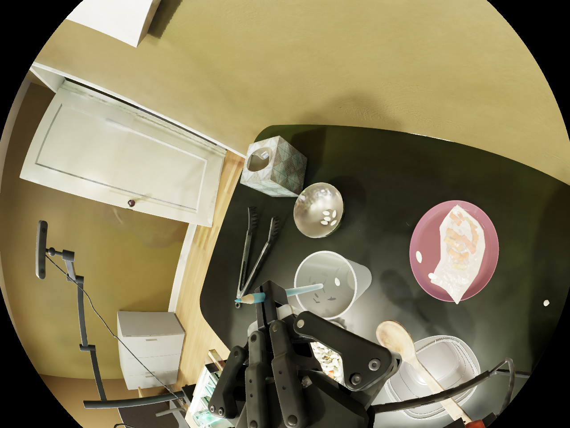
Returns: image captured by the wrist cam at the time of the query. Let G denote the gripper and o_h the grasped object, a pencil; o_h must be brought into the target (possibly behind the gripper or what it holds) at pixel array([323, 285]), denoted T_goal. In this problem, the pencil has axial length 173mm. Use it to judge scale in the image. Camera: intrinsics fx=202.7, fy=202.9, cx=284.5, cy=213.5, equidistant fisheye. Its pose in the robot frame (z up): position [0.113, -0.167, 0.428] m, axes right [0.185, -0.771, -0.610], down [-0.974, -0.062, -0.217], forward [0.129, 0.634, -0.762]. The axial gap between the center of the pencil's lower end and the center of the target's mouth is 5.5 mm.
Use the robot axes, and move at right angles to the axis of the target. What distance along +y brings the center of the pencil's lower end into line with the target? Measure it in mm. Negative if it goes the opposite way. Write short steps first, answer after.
Move down in the image ≈ 0.1 mm, along [-0.92, -0.39, 0.00]
Move farther from the camera ≈ -0.1 mm, along [-0.39, 0.92, 0.00]
y: 0.1 × -0.39 + -0.1 × 0.92 = -0.1 mm
Answer: -0.1

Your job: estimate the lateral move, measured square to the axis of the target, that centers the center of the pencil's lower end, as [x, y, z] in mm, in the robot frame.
[0.0, -0.1, 0.0]

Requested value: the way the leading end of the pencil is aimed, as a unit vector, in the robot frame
[-0.06, 0.17, -0.98]

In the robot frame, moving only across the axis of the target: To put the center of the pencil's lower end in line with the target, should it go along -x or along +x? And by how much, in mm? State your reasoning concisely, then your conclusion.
Move down in the image ≈ 0.1 mm, along [-0.92, -0.39, 0.00]
Move farther from the camera ≈ -0.1 mm, along [-0.39, 0.92, 0.00]
x: 0.1 × -0.92 + -0.1 × -0.39 = -0.1 mm
Answer: 0.1 mm -x

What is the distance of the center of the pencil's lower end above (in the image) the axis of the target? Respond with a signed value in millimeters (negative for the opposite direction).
+0.1

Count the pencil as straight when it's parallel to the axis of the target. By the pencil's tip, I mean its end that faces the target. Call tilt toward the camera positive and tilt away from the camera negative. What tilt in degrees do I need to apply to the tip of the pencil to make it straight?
+11°

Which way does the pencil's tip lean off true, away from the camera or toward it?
Away
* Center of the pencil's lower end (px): (321, 285)
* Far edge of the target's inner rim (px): (295, 290)
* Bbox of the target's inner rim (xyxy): [295, 252, 355, 317]
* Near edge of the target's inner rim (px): (354, 279)
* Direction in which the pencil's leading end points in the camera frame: [0.46, 0.26, 0.85]
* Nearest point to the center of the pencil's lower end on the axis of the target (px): (321, 285)
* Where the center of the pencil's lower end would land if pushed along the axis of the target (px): (322, 285)
